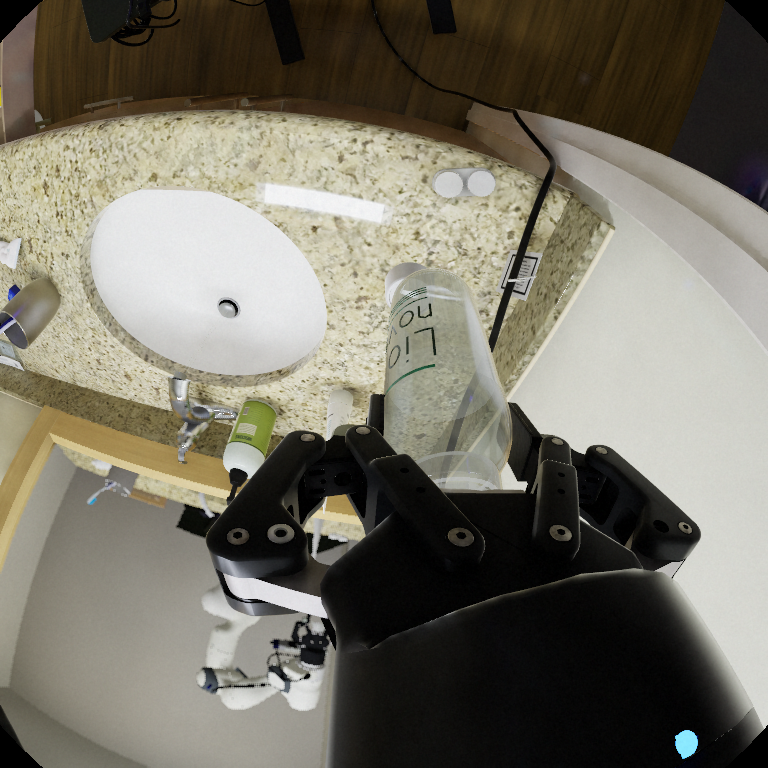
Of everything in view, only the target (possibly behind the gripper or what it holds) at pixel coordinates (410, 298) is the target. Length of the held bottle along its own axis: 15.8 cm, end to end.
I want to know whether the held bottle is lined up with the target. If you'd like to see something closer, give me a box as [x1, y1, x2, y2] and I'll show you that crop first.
[290, 210, 530, 450]
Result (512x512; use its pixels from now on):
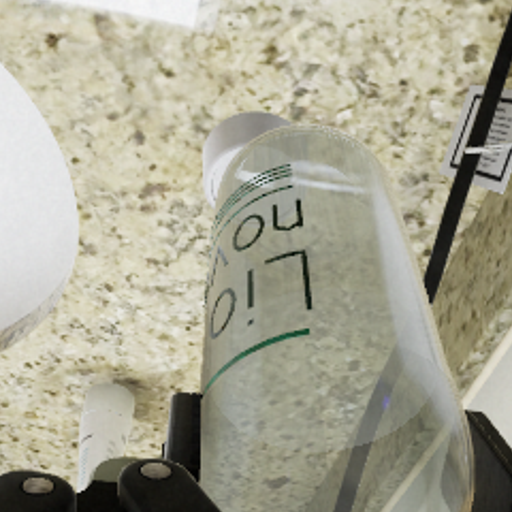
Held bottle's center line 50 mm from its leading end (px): (316, 297)
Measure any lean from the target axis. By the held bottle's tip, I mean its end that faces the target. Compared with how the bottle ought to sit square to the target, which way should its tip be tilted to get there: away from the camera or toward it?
Toward it
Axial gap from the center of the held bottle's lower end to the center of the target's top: 0.58 cm
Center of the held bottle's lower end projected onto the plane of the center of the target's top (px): (303, 188)
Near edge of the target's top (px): (252, 143)
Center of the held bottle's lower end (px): (304, 198)
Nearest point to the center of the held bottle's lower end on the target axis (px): (256, 198)
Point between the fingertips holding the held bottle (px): (324, 431)
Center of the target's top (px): (256, 188)
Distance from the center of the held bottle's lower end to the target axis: 1.53 cm
